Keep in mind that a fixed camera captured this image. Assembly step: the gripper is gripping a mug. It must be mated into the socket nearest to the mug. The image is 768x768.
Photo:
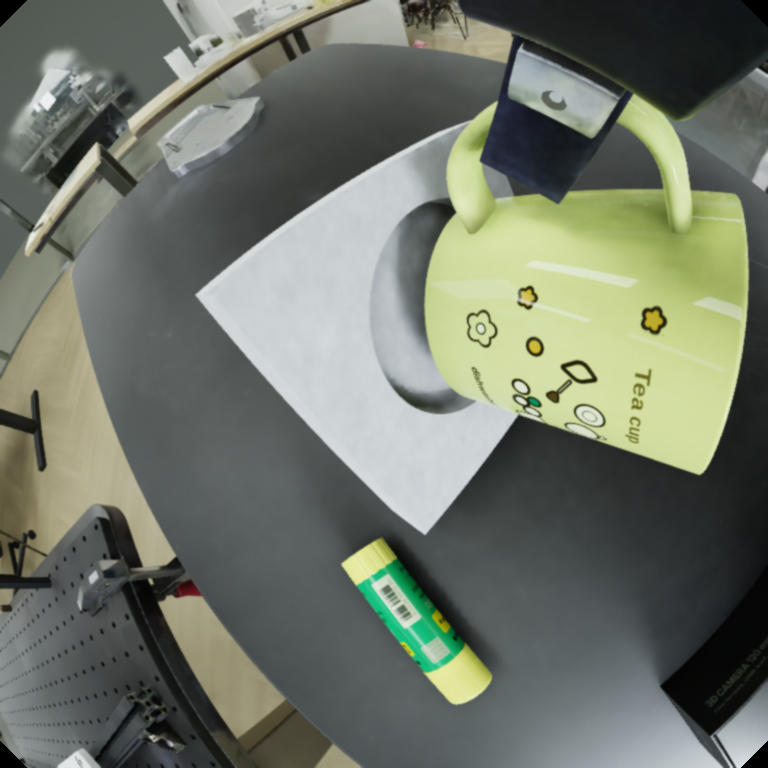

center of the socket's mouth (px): [461, 307]
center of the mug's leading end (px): [491, 300]
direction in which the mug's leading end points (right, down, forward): [-0.64, -0.22, 0.74]
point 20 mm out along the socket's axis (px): [501, 312]
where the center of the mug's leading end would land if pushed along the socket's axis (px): [484, 300]
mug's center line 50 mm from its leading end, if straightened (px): [604, 314]
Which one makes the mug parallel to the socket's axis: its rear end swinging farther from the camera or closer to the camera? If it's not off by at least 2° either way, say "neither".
closer
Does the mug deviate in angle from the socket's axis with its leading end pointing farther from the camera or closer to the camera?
closer
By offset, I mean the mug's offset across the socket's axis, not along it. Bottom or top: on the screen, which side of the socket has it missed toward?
top
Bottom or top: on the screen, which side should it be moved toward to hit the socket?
bottom
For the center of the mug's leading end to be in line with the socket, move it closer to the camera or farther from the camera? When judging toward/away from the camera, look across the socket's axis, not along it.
closer
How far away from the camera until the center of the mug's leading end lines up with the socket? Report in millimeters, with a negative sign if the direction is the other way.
-15
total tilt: 3.9°
